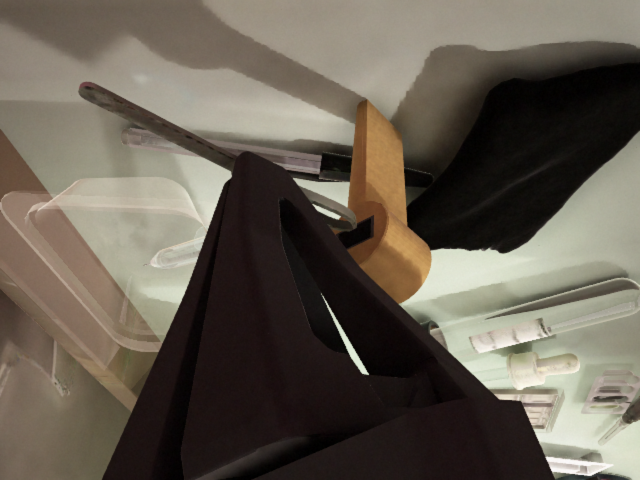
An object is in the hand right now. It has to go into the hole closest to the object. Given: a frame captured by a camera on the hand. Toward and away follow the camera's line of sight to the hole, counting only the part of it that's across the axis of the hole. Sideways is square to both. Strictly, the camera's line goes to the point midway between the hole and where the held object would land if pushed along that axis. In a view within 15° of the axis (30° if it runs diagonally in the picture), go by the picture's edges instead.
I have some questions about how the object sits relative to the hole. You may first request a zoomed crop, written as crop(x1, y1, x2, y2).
crop(300, 180, 410, 290)
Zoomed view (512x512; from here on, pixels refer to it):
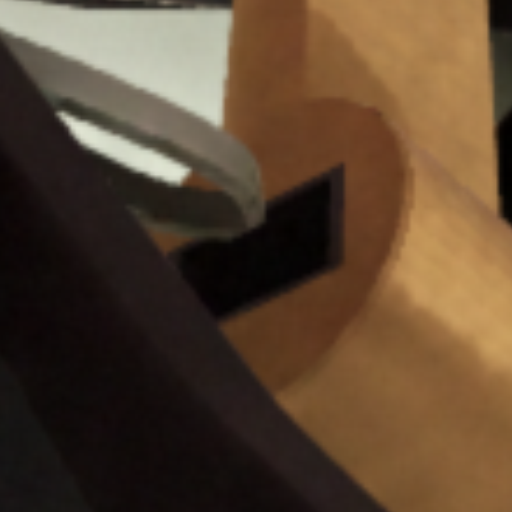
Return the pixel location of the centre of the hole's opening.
(251, 258)
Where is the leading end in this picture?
(244, 211)
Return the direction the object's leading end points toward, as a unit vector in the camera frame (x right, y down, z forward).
[0.69, 0.31, 0.66]
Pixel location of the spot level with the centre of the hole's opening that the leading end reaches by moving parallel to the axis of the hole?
(289, 246)
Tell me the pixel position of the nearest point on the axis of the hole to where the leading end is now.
(206, 223)
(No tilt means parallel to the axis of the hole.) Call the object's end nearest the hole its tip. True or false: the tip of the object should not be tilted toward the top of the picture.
True
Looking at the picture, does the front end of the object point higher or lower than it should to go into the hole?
higher
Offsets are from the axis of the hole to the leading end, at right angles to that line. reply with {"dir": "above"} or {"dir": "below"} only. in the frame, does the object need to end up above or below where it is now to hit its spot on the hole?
{"dir": "below"}
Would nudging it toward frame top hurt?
Yes
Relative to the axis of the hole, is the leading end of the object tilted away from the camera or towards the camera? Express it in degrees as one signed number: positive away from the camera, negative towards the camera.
+10
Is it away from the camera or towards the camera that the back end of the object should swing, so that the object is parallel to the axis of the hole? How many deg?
away, 10°
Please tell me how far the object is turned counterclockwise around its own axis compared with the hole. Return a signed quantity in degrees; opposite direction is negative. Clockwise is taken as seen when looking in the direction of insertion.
-2
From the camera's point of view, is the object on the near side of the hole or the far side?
The near side.
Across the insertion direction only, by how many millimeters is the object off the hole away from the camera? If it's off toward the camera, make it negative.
-3 mm
